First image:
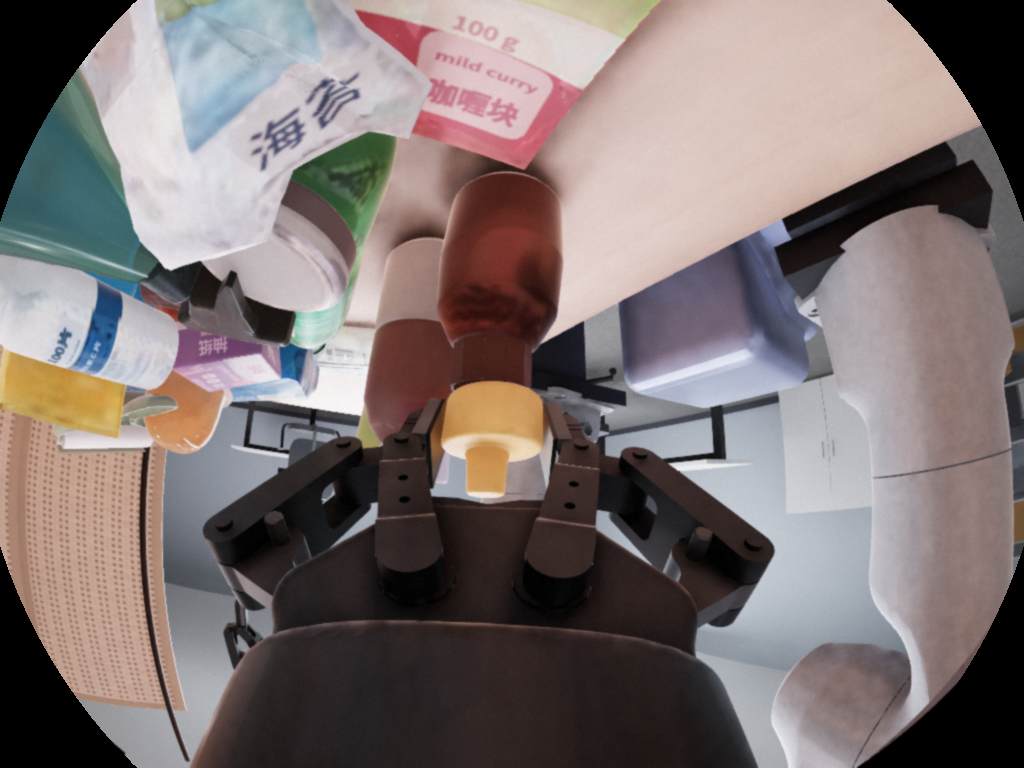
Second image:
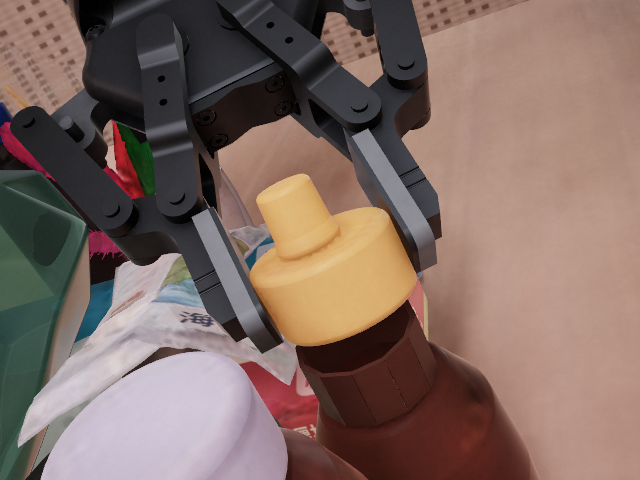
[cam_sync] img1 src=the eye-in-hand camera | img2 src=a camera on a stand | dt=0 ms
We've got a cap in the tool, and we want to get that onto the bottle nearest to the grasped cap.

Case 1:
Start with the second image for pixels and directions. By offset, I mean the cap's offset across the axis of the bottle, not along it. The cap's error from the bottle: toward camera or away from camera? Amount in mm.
Away from camera, 3 mm.
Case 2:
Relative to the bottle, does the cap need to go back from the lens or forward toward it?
Forward toward the lens, 3 mm.
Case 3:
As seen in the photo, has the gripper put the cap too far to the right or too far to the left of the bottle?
It has put it too far to the right.
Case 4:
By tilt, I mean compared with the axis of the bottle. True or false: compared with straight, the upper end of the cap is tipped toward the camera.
False
